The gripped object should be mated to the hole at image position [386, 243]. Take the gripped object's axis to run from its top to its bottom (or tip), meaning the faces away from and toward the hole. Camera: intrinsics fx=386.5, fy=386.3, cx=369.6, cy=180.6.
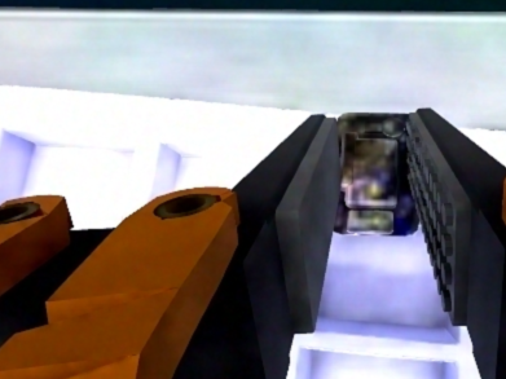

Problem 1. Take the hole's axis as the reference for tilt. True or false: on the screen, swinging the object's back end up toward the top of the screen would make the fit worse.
True
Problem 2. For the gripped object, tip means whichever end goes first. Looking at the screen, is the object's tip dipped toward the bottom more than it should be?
Yes
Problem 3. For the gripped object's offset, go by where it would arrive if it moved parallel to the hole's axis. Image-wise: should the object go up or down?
Down
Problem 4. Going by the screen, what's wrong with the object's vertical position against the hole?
It's high
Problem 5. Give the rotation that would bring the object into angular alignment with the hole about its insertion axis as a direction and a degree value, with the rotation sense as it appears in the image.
clockwise 3 deg
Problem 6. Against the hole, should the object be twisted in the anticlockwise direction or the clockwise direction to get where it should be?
clockwise
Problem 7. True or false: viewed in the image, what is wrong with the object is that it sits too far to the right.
False
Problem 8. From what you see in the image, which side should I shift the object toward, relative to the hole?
The right
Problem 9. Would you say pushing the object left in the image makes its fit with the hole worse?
Yes
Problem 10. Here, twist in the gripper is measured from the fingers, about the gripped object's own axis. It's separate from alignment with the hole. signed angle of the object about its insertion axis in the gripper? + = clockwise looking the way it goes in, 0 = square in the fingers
+5°
